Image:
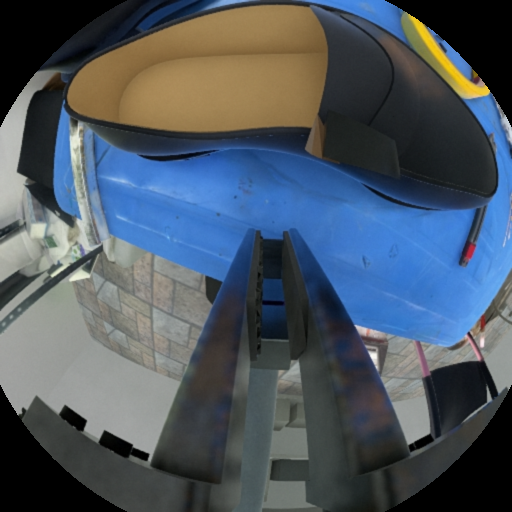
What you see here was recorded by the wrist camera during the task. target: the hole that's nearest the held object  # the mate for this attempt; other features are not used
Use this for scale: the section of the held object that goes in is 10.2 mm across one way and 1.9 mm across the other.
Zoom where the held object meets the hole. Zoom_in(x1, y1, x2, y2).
zoom_in(220, 220, 330, 330)
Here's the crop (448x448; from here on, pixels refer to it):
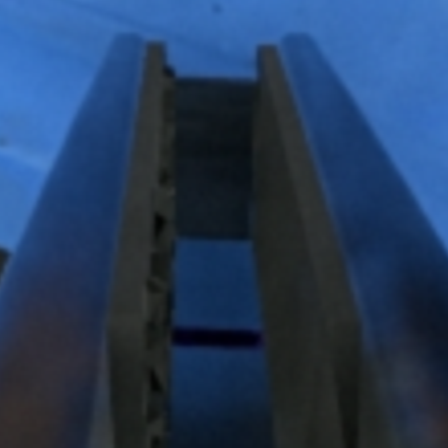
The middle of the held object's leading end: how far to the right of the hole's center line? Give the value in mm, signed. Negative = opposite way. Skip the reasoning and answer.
-0.7
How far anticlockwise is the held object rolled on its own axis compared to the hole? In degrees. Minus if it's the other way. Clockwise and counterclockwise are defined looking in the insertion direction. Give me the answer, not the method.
0
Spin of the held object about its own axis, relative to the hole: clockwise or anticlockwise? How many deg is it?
0°
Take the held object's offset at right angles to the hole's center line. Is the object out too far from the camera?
Yes
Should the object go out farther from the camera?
No
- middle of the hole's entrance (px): (214, 337)
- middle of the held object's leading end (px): (211, 240)
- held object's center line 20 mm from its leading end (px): (215, 78)
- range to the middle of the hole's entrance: 10.0 cm
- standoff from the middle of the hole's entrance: 13.0 mm
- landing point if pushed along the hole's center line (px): (208, 326)
